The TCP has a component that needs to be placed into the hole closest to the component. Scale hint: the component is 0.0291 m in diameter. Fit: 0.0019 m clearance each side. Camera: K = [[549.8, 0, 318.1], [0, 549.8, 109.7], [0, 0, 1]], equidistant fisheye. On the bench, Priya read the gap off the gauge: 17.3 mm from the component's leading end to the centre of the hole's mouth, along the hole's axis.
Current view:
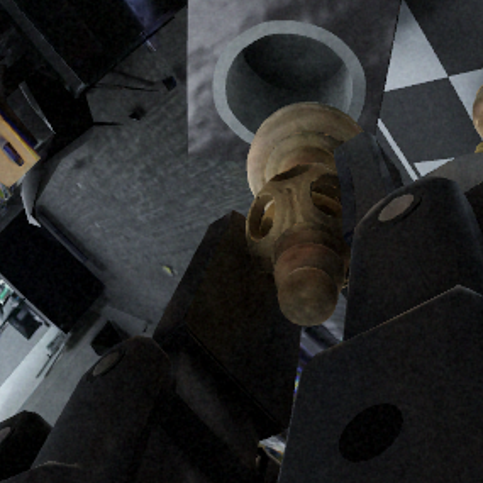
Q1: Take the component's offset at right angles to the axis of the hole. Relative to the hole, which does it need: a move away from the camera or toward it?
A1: toward

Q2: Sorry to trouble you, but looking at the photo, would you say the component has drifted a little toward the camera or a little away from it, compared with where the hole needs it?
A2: away

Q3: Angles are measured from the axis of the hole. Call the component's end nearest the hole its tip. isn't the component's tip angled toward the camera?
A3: no

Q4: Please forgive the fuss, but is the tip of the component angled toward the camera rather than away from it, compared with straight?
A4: No

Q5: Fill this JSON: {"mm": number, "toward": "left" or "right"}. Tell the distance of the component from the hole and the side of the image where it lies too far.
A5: {"mm": 7, "toward": "right"}

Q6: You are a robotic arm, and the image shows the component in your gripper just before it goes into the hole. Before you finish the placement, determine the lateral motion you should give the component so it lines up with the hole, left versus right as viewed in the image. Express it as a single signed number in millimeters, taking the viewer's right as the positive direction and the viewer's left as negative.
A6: -7 mm
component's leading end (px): [309, 159]
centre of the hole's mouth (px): [288, 92]
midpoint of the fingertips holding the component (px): [321, 227]
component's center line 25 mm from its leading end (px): [308, 195]
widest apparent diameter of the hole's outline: 127 px
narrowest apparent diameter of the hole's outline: 110 px
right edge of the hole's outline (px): [352, 97]
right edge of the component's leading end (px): [369, 164]
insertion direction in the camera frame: [0.01, -0.52, 0.86]
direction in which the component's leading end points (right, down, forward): [-0.01, -0.20, 0.98]
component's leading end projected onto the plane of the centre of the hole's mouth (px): [311, 121]
